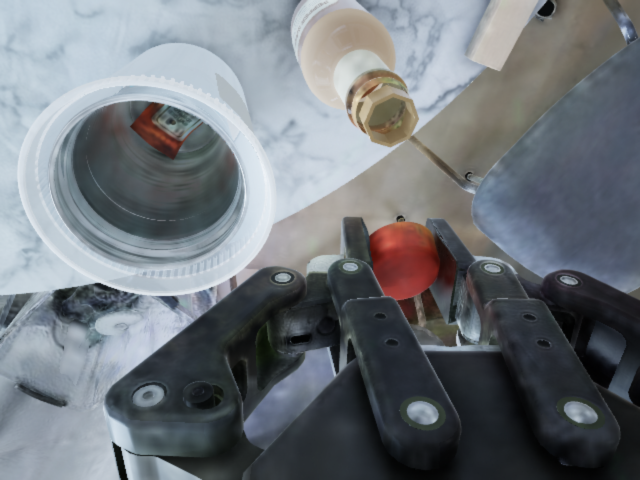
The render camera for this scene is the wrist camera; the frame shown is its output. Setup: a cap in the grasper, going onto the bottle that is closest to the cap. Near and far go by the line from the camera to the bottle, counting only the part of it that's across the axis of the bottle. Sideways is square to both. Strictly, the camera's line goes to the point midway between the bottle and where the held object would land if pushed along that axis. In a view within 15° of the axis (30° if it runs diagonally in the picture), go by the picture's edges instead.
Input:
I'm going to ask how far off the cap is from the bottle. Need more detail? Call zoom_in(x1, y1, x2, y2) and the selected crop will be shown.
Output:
zoom_in(240, 70, 510, 340)
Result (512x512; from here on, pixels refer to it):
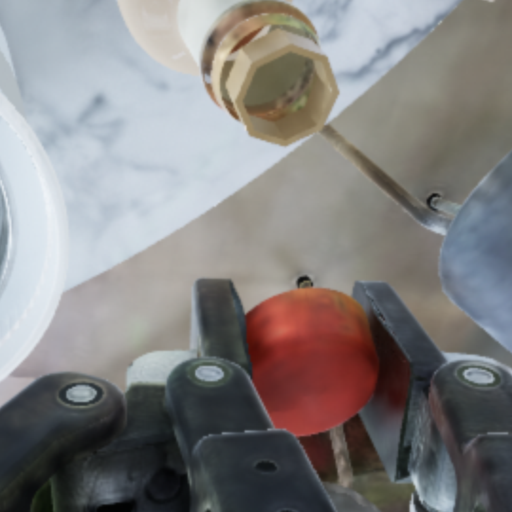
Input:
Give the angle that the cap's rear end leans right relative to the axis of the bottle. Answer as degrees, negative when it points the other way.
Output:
-6
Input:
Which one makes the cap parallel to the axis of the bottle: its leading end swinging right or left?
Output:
Left
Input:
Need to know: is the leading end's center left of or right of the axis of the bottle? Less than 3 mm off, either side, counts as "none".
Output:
Left
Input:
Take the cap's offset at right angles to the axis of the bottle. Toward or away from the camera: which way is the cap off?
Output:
Away from the camera
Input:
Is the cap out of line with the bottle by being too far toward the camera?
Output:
No
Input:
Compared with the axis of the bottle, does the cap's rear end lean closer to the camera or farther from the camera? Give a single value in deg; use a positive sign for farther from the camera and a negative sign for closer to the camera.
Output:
1
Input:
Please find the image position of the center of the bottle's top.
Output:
[288, 97]
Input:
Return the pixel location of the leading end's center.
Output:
[297, 340]
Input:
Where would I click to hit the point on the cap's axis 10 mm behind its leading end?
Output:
[307, 377]
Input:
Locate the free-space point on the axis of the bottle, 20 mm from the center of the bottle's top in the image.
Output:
[316, 137]
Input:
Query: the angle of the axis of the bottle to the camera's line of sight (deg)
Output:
26°
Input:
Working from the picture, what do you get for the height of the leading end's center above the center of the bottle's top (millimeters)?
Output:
38 mm
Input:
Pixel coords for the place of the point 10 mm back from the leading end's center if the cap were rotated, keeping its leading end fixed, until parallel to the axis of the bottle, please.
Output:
[313, 373]
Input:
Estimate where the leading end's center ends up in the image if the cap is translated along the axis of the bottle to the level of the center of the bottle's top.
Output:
[250, 237]
